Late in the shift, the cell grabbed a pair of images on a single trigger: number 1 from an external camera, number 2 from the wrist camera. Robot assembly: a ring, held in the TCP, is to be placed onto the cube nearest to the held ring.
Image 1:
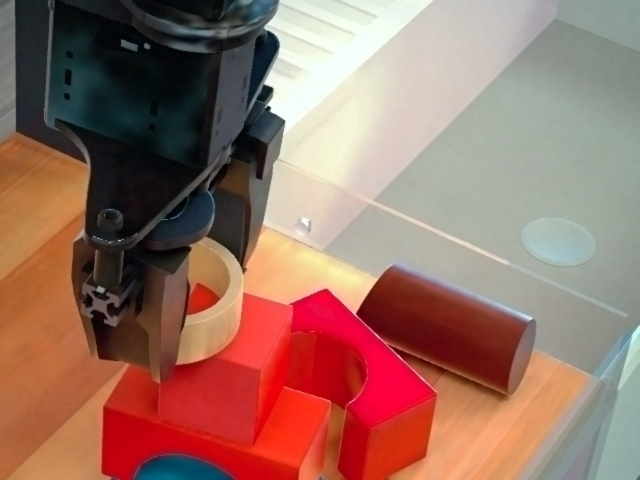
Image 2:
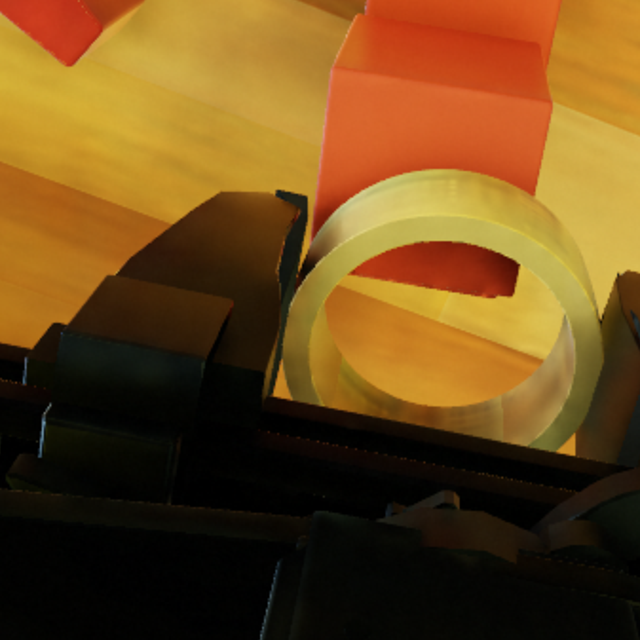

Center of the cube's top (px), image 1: (228, 322)
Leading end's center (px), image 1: (167, 315)
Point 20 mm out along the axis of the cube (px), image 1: (233, 268)
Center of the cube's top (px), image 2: (426, 189)
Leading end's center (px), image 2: (444, 304)
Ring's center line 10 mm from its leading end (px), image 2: (442, 341)
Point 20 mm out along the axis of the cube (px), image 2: (420, 252)
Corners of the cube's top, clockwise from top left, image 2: (330, 66), (556, 102), (514, 302), (305, 270)
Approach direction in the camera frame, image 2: [0.03, -0.38, 0.92]
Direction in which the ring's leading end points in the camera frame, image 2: [0.03, -0.39, 0.92]
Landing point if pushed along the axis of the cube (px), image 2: (444, 302)
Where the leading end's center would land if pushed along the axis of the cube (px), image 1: (167, 317)
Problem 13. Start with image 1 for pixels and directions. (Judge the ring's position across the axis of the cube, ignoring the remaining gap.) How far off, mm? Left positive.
17.2 mm
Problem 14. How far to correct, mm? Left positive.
-17.2 mm
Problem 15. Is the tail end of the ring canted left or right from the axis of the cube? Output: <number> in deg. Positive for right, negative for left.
-1
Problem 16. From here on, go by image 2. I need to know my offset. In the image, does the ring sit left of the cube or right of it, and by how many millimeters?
Right of it, 3.5 mm
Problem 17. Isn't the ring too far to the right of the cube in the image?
Yes
